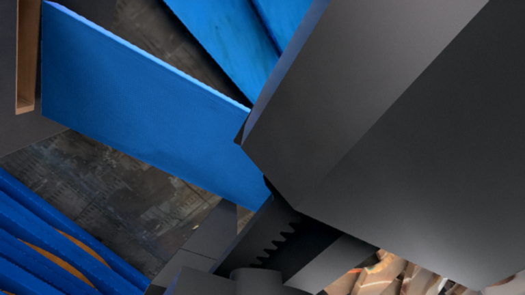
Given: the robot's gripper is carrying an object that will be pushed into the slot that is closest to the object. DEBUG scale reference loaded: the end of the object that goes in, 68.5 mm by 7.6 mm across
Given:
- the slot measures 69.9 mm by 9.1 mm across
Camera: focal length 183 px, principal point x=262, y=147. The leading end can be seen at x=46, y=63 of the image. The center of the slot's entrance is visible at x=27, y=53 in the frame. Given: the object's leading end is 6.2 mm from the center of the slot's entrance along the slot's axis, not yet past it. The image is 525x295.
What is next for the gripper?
Shift the object 3.6 mm closer to the camera. Then slide it straight in.

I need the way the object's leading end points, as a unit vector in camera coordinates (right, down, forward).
[-0.85, -0.46, -0.26]

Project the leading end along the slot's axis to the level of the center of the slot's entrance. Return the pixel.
x=33, y=56
